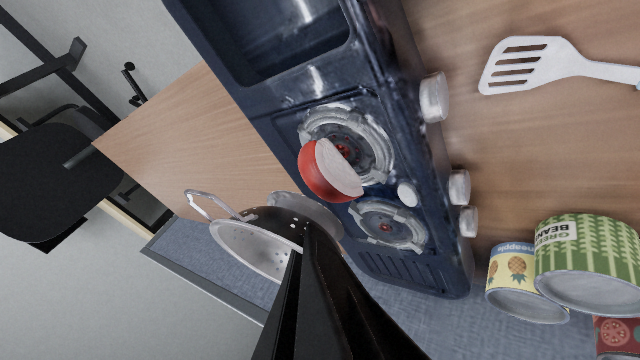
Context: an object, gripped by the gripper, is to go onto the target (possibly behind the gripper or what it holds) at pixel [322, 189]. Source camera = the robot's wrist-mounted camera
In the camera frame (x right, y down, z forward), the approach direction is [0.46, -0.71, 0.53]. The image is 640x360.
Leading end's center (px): (304, 217)
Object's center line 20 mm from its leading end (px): (292, 241)
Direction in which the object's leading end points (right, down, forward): [0.39, -0.74, 0.55]
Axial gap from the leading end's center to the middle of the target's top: 25.4 mm
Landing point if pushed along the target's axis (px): (321, 191)
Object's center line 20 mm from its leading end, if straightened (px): (290, 240)
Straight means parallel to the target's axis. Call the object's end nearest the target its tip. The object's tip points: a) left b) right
a
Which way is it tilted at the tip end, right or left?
left
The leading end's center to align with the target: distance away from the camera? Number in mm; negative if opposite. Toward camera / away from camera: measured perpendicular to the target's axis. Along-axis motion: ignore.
-2.5
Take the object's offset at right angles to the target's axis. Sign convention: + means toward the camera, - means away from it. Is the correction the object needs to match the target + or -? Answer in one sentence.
The correction is +.
